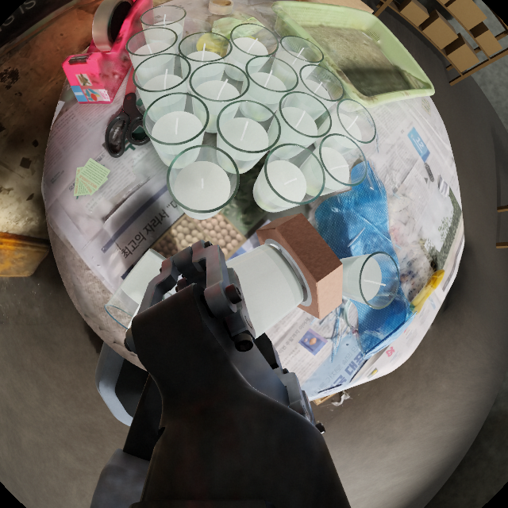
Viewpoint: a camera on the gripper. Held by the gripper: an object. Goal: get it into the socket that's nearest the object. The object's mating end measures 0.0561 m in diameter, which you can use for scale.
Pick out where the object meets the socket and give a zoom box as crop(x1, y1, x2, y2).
crop(230, 200, 380, 350)
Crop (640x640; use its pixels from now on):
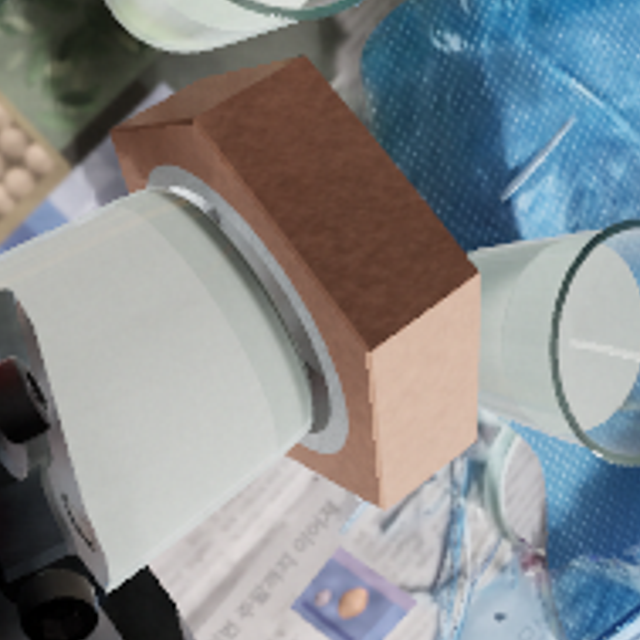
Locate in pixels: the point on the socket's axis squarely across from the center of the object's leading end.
[204, 336]
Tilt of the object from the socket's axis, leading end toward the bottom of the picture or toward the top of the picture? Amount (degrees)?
0 degrees
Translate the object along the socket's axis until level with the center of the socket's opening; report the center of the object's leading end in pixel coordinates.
[270, 283]
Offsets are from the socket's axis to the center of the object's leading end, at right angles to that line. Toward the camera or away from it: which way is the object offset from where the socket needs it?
Toward
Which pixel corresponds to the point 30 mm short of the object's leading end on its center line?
[90, 396]
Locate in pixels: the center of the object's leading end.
[229, 309]
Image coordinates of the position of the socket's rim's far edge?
[209, 332]
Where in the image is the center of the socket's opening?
[240, 313]
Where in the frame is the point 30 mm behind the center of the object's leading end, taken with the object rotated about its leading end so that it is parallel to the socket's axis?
[90, 397]
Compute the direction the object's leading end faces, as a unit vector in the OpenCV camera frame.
[0.84, -0.50, 0.21]
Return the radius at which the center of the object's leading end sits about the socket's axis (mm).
26 mm
